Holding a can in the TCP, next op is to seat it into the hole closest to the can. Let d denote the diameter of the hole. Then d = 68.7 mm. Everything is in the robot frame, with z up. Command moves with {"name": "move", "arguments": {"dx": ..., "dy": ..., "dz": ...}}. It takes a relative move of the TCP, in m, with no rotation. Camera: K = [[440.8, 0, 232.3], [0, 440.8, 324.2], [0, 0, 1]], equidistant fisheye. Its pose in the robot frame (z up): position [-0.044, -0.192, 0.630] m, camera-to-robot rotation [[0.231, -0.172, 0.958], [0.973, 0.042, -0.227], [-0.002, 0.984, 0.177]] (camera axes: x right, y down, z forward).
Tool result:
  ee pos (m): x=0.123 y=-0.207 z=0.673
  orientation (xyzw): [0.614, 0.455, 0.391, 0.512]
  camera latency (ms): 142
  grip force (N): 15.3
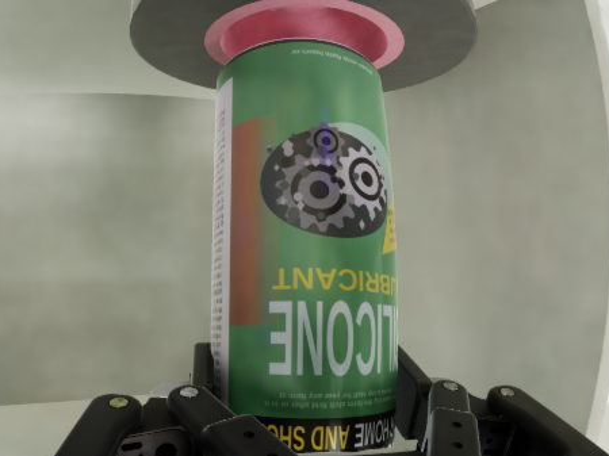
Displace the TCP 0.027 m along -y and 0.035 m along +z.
{"name": "move", "arguments": {"dx": 0.000, "dy": -0.027, "dz": 0.035}}
